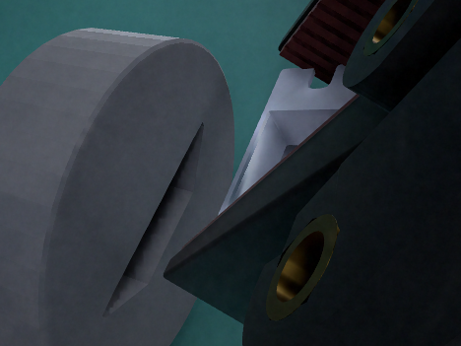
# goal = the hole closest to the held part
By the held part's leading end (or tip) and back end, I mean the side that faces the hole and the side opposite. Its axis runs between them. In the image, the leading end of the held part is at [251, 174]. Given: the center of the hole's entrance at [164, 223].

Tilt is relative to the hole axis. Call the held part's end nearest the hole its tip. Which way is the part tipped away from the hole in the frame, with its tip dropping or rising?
dropping

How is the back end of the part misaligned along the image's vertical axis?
Tilted up

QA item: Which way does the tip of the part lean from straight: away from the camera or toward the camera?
The tip leans 11° away from the camera.

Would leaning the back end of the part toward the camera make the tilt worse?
Yes

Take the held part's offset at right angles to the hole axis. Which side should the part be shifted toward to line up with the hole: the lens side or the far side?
the far side
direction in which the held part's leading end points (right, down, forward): [-0.79, -0.09, 0.61]
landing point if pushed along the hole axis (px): [177, 157]
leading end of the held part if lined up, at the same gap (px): [235, 245]
